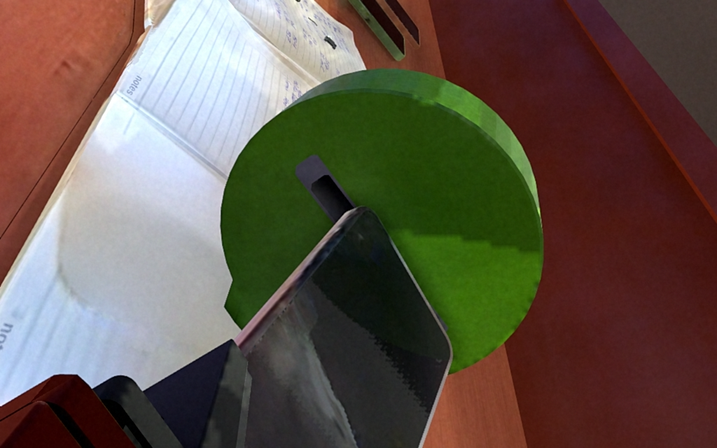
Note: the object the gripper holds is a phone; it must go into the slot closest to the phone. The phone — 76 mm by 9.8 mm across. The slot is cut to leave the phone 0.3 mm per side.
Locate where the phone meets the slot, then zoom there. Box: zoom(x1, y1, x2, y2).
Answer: zoom(140, 48, 540, 448)
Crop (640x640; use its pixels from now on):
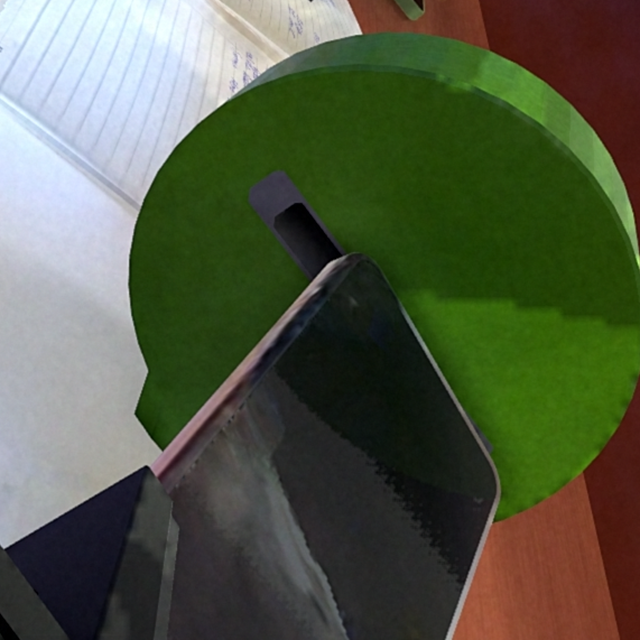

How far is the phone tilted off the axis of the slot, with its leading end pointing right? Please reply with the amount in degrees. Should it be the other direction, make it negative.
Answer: 7

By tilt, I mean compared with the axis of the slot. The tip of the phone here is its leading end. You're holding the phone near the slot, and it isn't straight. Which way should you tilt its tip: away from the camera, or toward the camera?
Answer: away

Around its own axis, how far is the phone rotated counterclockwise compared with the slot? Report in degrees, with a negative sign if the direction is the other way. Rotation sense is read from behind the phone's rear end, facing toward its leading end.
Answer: -6

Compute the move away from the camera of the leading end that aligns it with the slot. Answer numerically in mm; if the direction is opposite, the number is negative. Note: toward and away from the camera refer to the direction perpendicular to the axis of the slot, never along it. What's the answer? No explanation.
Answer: -4

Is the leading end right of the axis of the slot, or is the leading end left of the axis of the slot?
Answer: Right

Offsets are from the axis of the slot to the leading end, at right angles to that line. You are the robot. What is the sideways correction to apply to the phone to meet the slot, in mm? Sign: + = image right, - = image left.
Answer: -16 mm

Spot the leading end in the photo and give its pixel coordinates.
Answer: (424, 370)

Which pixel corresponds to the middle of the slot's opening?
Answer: (373, 326)

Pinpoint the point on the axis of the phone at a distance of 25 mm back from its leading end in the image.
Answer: (394, 423)

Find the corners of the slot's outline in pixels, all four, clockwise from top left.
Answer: (268, 220), (299, 199), (472, 427), (440, 443)

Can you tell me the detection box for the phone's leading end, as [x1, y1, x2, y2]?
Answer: [343, 252, 501, 480]

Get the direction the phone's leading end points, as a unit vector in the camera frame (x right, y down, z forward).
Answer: [0.34, -0.42, 0.84]

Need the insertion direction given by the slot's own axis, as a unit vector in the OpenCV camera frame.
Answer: [0.21, -0.42, 0.88]

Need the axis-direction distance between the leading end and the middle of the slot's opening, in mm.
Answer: 5 mm

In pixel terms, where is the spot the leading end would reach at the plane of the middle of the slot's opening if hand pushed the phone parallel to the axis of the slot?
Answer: (426, 360)

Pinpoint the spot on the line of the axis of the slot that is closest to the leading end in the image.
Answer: (369, 335)

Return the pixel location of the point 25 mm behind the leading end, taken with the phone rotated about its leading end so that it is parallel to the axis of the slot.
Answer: (408, 423)
